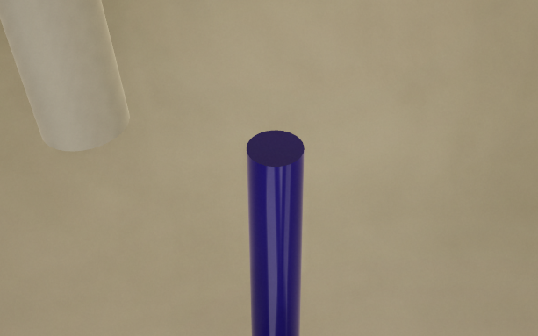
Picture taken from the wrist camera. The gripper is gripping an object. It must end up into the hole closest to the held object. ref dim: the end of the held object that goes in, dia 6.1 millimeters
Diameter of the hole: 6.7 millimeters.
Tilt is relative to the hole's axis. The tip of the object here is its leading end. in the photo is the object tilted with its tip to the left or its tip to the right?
right

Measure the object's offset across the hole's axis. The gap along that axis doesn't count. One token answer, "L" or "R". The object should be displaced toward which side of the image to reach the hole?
L

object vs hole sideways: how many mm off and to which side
18 mm, right
